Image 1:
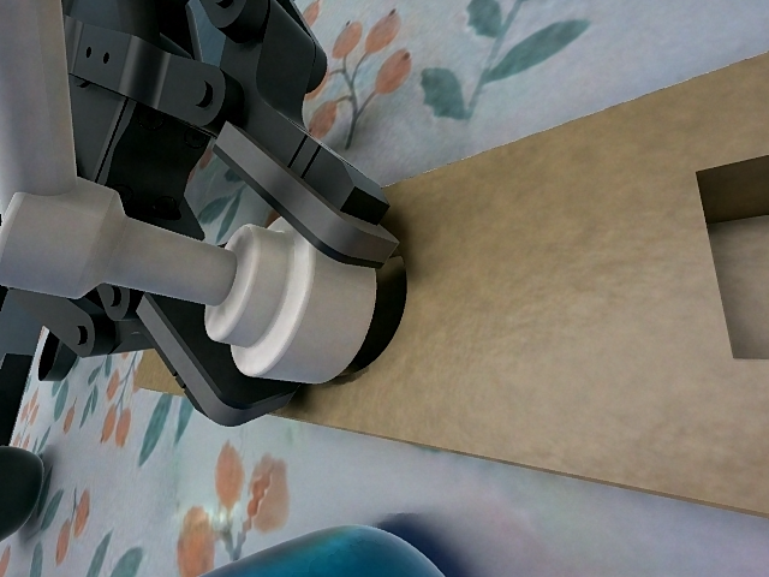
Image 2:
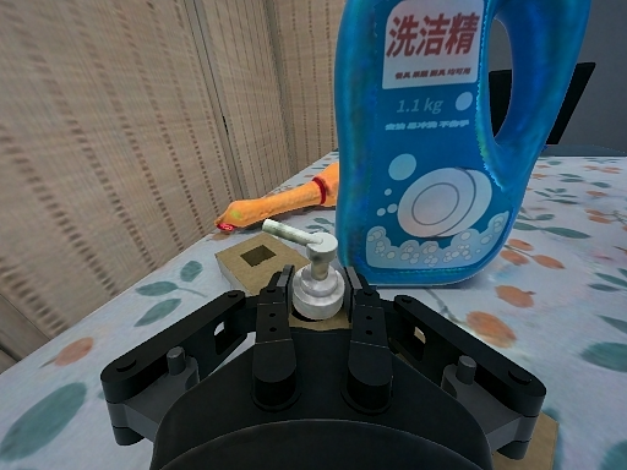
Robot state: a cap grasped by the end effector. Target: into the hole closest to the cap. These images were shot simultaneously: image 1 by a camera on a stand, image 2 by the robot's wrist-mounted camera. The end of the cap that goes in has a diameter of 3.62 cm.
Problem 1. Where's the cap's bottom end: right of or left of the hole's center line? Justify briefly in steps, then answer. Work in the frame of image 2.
Leading end at (317, 297), hole at (312, 300)
Gap along the axis ≈ 3.0 mm
Pushed straight in, it lands at (317, 300)
Its miss has a component of 4.8 px right
Scale that way ≈ 1.38 px/mm
Offset = 4.8 / 1.38 = 3.5 mm
Final answer: right

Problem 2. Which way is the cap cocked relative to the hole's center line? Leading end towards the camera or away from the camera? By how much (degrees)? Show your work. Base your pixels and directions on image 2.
Leading end at (317, 297)
50 mm back along its center line: (321, 245)
If it were straight, that would be at (313, 238)
The difference has a component of 6.4 px towards the camera
At about 0.93 px/mm, that's 6.4 / 0.93 = 6.9 mm
Its tail end leans asin(6.9 / 50) = 8° that way, so its leading end points away from the camera
Final answer: away, 8°
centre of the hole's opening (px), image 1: (344, 299)
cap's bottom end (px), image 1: (328, 307)
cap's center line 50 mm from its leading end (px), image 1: (46, 231)
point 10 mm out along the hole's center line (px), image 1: (314, 288)
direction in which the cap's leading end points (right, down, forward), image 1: [0.72, 0.26, 0.65]
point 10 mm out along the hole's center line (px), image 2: (311, 290)
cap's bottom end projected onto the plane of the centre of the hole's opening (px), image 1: (336, 309)
